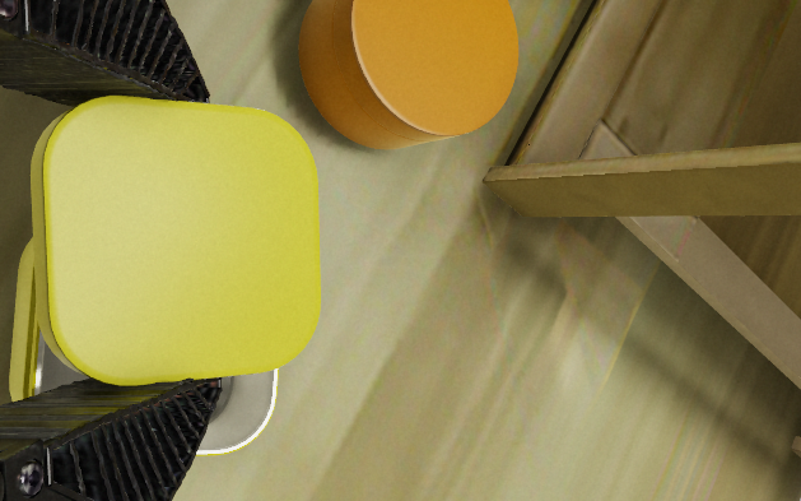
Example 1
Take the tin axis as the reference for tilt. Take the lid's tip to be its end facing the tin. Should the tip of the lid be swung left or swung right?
It should be swung right.

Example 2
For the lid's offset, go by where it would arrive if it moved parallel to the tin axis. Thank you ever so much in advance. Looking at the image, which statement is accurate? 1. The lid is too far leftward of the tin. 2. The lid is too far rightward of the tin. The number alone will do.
1

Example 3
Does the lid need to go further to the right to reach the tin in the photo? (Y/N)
Y

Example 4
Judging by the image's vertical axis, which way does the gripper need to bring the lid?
Down

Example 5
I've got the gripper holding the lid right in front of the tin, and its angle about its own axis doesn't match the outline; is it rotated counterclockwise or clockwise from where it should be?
It's rotated 6.4° counterclockwise from where it should be.
